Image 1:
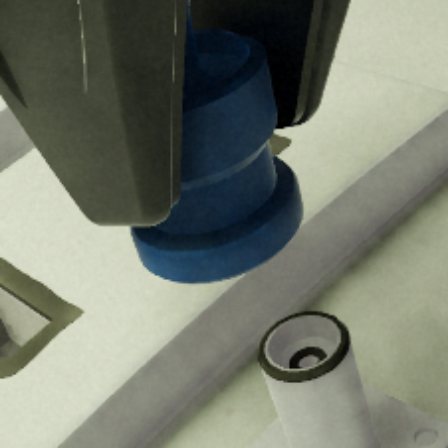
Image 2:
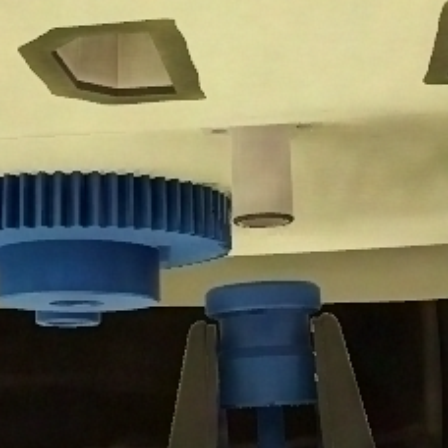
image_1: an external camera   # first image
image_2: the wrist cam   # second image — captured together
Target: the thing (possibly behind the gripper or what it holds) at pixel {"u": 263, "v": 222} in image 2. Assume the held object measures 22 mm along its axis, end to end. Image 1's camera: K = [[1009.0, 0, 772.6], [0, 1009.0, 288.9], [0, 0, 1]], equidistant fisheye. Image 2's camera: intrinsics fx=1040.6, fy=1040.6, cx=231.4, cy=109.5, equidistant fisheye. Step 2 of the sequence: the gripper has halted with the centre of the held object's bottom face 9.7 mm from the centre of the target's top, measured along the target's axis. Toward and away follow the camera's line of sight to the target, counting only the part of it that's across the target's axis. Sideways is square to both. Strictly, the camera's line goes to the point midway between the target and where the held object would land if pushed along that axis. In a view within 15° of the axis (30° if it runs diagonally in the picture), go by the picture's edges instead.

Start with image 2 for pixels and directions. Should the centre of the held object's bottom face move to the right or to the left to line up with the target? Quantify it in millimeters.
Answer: Right, 1 mm
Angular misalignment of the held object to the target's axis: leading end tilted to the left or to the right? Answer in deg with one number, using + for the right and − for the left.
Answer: -1
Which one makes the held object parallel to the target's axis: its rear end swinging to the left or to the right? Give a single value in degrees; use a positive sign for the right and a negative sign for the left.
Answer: -1
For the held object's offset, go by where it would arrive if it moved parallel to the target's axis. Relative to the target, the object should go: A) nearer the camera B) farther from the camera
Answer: B
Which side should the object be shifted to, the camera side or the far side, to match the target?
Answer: The far side, 7 mm.
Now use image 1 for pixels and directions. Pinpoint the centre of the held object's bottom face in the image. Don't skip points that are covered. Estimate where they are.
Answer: (221, 230)
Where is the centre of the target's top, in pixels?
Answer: (302, 342)
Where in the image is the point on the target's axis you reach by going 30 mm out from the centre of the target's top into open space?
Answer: (222, 21)
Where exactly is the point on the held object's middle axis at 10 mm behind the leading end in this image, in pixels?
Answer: (193, 126)
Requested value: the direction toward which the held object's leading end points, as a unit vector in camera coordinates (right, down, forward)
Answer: [-0.09, 0.77, 0.64]
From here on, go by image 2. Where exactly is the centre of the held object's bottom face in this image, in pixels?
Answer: (262, 288)
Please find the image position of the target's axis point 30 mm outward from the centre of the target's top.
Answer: (272, 444)
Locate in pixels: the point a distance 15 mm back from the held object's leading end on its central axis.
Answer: (269, 404)
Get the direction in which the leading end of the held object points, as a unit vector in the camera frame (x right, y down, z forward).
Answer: [-0.05, -0.95, 0.30]
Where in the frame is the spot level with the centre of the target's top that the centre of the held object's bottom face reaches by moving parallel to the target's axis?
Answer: (259, 213)
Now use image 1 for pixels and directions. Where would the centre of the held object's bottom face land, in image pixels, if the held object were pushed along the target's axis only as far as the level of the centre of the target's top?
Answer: (248, 317)
